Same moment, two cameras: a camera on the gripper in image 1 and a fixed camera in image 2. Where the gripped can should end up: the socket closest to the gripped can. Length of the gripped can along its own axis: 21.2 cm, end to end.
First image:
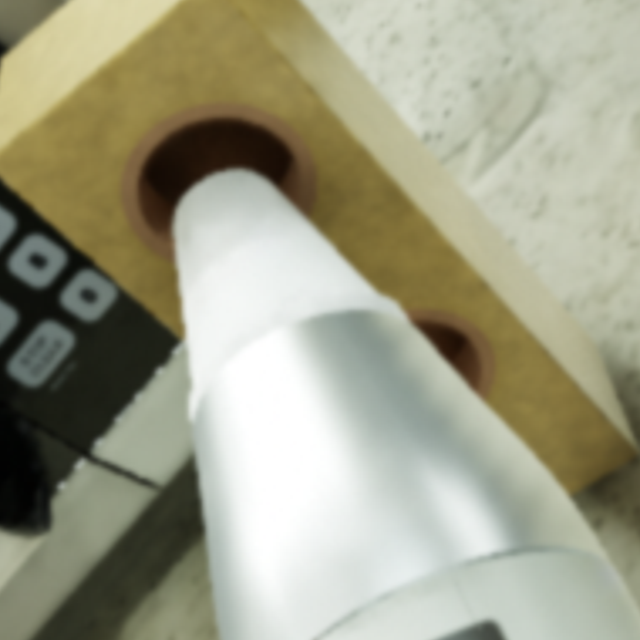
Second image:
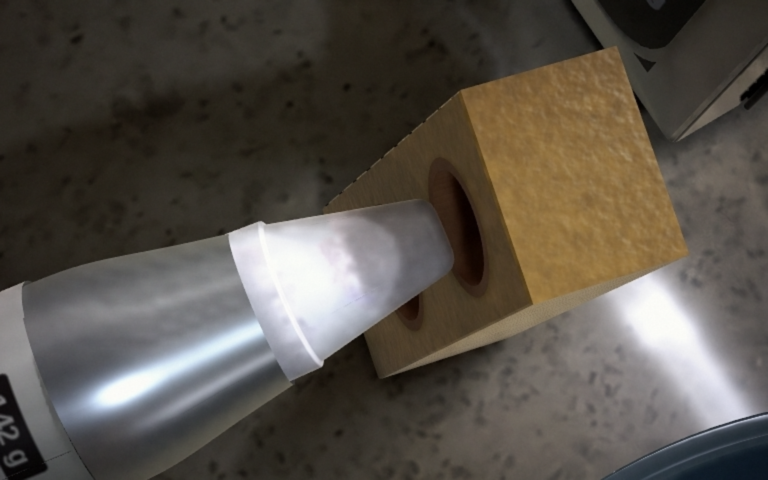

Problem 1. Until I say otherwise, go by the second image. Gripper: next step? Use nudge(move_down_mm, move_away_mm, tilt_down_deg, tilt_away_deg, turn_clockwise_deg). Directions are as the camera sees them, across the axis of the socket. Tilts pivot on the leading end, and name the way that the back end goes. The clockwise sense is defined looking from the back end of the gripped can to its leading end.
nudge(0.1, -0.4, -5, -19, 0)
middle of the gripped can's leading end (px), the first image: [221, 202]
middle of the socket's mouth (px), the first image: [219, 190]
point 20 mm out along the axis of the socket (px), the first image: [224, 255]
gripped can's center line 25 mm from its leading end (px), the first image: [270, 308]
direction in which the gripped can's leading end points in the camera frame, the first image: [-0.35, -0.75, 0.56]
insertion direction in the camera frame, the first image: [-0.10, -0.63, 0.77]
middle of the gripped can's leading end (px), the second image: [444, 231]
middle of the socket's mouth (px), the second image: [458, 227]
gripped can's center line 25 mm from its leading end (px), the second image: [343, 272]
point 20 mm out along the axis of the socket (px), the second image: [377, 252]
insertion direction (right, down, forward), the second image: [0.91, -0.28, 0.29]
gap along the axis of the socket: 3.2 mm
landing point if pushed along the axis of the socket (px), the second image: [457, 227]
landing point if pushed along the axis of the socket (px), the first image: [220, 192]

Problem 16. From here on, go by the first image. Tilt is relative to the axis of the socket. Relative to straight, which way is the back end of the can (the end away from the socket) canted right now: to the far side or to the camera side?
Far side

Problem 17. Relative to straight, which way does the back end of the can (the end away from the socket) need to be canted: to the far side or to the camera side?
Camera side

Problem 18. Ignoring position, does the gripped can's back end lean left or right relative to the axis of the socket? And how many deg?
15 deg right
